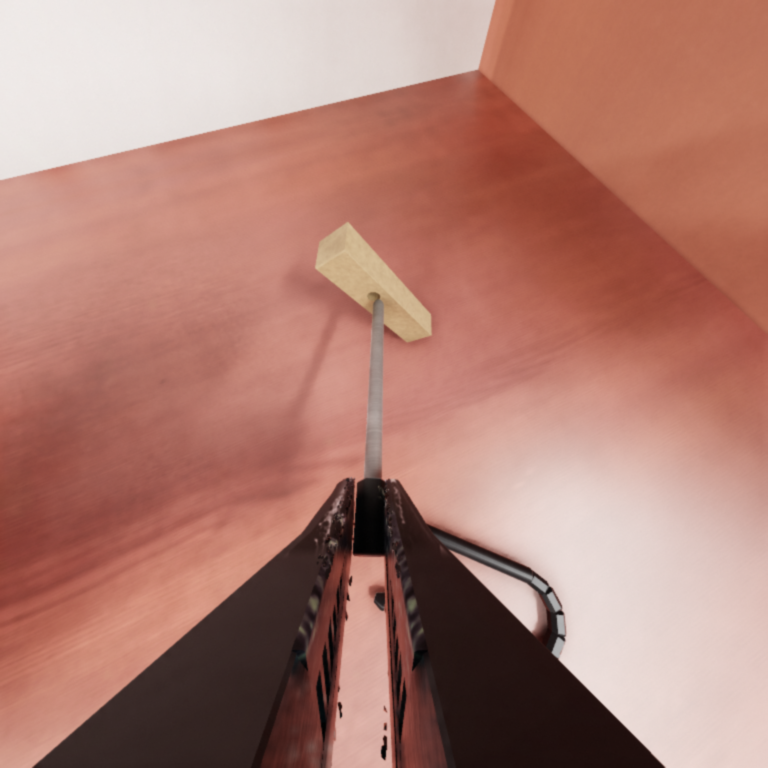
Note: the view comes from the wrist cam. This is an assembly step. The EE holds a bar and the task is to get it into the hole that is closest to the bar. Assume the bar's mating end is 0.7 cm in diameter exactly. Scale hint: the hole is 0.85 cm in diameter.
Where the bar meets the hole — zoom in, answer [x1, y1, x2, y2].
[330, 270, 430, 370]
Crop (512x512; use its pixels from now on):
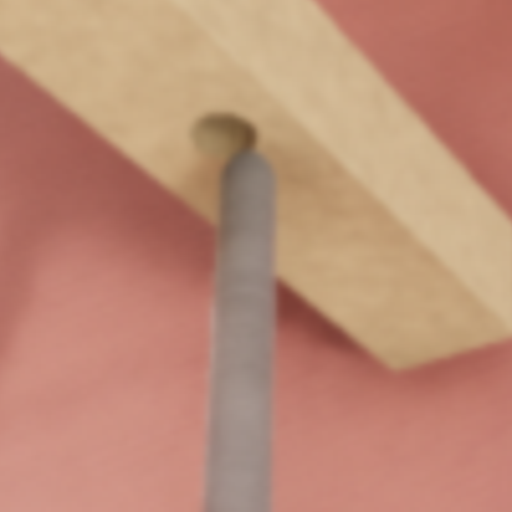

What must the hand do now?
Swing the bar's tail end 16.6° away from the viewer, pivoting on its leading end. Shift the bar 3.3 mm to the left and 1.4 mm toward the viewer. Then push it straight in.
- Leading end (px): (248, 166)
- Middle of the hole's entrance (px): (223, 136)
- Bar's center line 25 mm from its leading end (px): (243, 304)
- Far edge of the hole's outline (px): (222, 158)
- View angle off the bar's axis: 36.5°
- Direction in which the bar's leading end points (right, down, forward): [0.01, -0.81, 0.59]
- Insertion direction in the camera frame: [0.04, -0.94, 0.33]
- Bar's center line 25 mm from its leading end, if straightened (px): (238, 344)
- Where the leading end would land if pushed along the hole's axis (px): (249, 145)
